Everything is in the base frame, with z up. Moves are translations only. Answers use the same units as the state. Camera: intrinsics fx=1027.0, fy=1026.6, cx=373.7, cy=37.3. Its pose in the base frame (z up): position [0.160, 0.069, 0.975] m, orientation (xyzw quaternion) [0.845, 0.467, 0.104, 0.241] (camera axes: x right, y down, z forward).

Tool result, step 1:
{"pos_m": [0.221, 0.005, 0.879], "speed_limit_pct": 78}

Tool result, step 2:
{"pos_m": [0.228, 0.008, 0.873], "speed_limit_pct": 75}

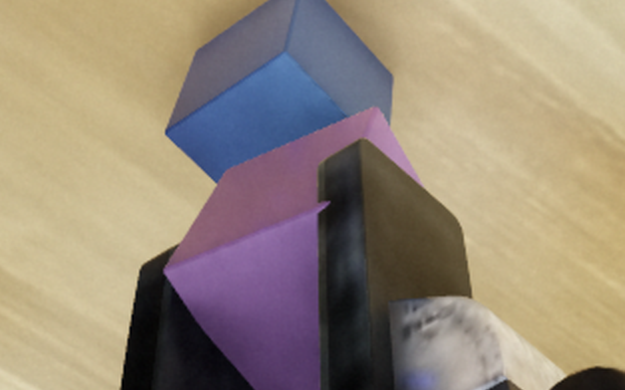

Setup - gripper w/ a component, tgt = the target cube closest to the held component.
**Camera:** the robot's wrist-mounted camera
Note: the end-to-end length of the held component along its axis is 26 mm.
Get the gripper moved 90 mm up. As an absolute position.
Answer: [0.228, 0.008, 0.963]
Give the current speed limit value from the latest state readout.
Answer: 75%
